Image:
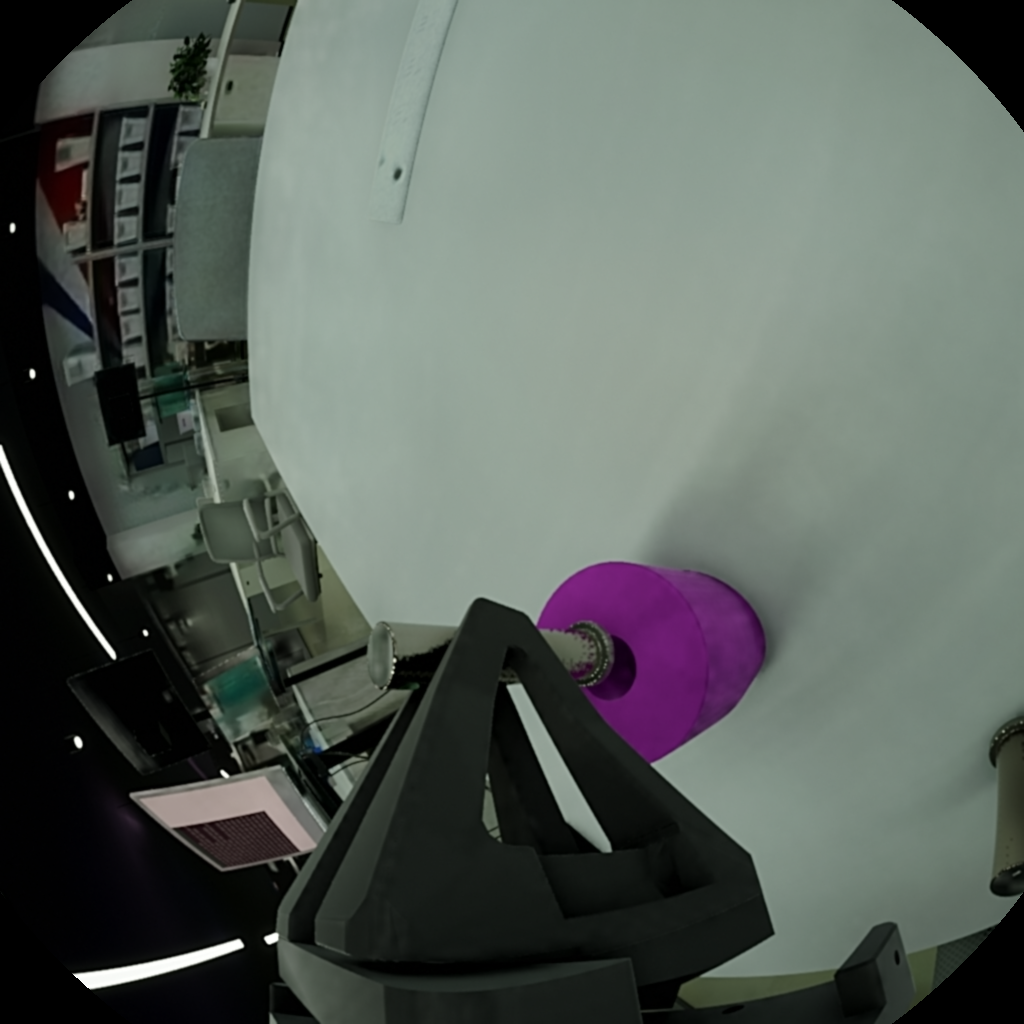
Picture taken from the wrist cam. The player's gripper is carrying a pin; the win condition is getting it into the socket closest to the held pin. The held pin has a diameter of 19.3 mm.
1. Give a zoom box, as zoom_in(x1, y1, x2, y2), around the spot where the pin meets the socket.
zoom_in(360, 460, 720, 820)
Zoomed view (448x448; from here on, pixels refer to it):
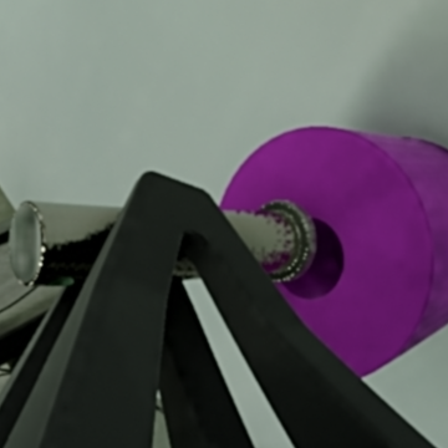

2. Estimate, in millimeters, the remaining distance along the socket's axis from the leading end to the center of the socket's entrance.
17.6 mm

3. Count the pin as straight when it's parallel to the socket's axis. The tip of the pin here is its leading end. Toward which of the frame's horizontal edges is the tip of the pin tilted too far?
Toward the bottom edge

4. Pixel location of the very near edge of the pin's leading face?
[317, 235]

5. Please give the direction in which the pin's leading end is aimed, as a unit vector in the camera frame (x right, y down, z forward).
[0.76, 0.19, 0.62]

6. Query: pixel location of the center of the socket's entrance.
[307, 258]

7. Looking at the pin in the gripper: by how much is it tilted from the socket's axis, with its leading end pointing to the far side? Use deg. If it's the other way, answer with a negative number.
-3

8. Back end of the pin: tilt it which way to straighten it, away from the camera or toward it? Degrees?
Toward the camera, 3°

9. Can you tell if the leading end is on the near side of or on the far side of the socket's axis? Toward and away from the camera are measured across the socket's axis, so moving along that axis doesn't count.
near side

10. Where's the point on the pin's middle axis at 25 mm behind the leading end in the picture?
[206, 244]

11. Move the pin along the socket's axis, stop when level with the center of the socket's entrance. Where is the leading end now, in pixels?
[324, 235]

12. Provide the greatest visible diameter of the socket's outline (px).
83

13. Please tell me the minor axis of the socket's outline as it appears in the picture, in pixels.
69

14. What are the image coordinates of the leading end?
[285, 241]
